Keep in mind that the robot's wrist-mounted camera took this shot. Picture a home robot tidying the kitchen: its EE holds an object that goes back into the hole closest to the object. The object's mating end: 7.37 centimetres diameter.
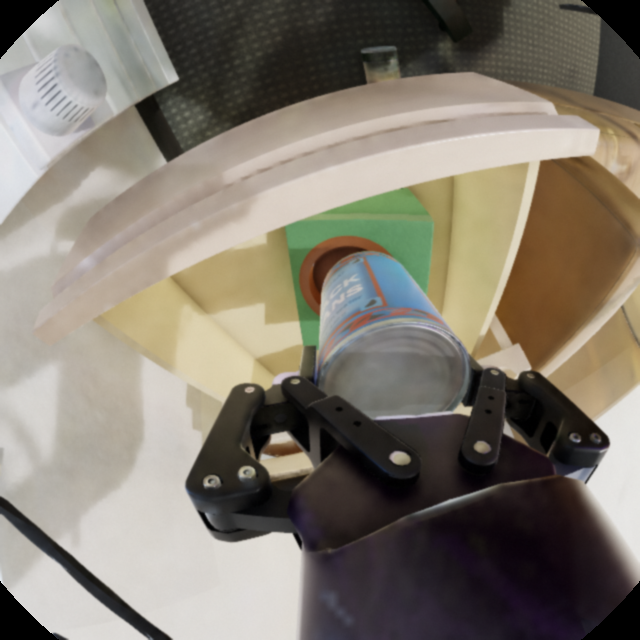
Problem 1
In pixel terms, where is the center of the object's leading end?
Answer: (367, 295)
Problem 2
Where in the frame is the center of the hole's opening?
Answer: (350, 285)
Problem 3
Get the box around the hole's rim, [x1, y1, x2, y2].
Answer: [309, 246, 392, 319]
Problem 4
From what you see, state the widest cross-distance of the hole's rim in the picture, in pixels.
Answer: 84 px
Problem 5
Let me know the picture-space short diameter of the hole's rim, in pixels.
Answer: 73 px
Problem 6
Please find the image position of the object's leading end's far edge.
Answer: (360, 334)
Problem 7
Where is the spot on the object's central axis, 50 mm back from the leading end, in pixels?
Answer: (377, 326)
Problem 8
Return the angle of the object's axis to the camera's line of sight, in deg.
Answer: 24°
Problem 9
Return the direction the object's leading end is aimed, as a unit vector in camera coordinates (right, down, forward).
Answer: [0.02, -0.47, 0.88]
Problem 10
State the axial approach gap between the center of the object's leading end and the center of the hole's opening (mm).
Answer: 22 mm
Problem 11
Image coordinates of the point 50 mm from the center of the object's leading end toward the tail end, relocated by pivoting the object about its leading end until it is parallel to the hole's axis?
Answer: (362, 334)
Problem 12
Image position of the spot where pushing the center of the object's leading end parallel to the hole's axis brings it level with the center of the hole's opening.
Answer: (369, 282)
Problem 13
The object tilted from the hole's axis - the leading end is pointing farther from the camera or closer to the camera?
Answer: Farther
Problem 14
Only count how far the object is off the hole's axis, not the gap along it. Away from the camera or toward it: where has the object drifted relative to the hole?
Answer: Toward it
